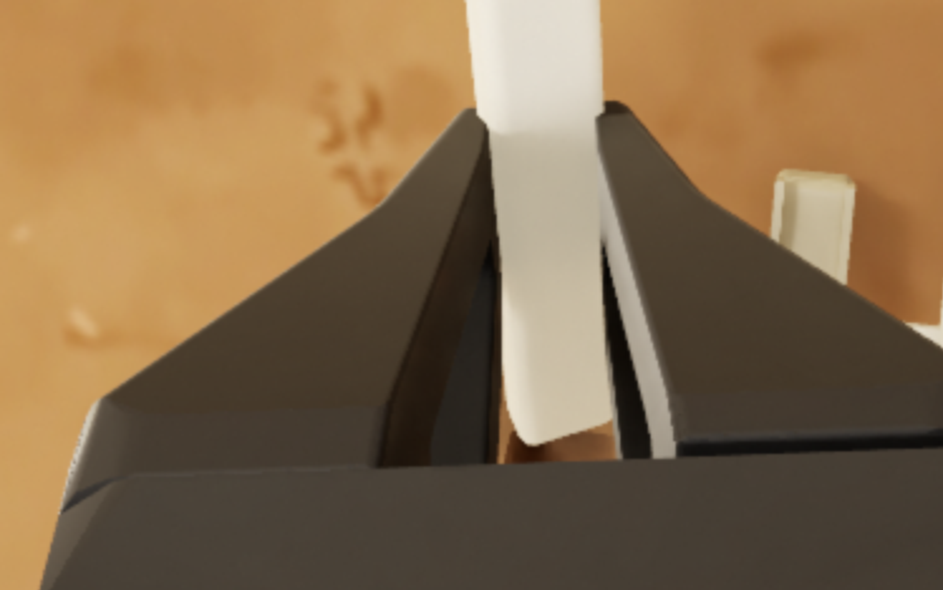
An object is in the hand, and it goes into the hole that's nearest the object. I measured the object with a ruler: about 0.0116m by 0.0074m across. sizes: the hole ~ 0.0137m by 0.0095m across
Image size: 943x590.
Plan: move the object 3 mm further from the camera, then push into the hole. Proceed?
Not yet. Twist the object 29° clockwise, as seen from its rear end. Then make that move, and push it straight in.
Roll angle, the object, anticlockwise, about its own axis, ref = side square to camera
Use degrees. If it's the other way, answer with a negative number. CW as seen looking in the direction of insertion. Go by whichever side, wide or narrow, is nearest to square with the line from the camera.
16
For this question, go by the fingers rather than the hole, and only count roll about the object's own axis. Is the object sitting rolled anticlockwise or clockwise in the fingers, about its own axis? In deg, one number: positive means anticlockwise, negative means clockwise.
18
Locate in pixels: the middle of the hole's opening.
[560, 460]
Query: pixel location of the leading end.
[561, 416]
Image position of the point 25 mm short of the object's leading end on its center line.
[551, 269]
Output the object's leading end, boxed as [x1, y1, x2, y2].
[508, 383, 614, 450]
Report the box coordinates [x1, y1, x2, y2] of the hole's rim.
[498, 421, 622, 500]
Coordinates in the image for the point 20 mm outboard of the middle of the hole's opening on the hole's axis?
[557, 355]
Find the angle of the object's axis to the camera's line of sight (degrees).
38°
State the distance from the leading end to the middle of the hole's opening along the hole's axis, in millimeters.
13 mm
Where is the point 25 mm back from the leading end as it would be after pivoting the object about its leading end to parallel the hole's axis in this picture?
[556, 270]
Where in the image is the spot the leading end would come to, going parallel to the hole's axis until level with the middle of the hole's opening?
[563, 483]
